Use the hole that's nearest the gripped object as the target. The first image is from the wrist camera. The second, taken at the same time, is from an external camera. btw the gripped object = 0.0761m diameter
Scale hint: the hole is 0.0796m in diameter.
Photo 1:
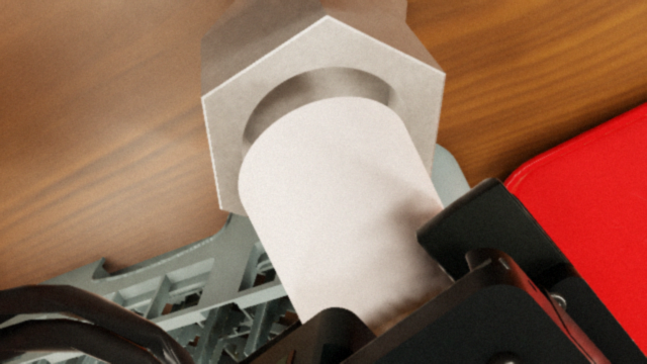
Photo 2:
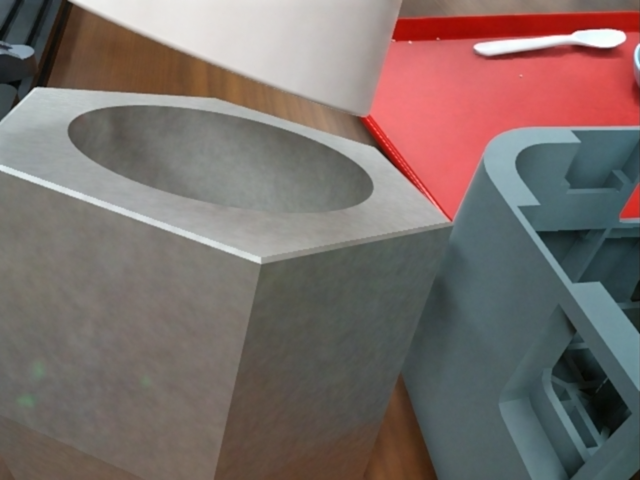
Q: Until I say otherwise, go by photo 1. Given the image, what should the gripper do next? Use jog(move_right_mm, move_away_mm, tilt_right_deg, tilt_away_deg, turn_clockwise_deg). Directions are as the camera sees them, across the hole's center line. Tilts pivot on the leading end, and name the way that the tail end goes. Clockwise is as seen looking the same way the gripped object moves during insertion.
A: jog(4.2, 4.8, -6, -8, 0)
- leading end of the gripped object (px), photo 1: [326, 170]
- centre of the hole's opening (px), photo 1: [327, 145]
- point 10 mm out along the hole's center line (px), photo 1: [332, 157]
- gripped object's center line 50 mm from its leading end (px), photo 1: [369, 260]
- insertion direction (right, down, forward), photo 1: [-0.18, -0.61, 0.77]
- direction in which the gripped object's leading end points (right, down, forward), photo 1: [-0.32, -0.67, 0.67]
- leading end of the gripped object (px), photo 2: [224, 57]
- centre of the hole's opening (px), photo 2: [230, 149]
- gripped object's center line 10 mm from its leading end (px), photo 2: [237, 16]
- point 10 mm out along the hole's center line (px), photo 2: [236, 113]
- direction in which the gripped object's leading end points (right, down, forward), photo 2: [-0.37, 0.88, 0.28]
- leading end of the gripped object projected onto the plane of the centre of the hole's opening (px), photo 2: [209, 149]
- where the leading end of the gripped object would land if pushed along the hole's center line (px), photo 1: [316, 140]
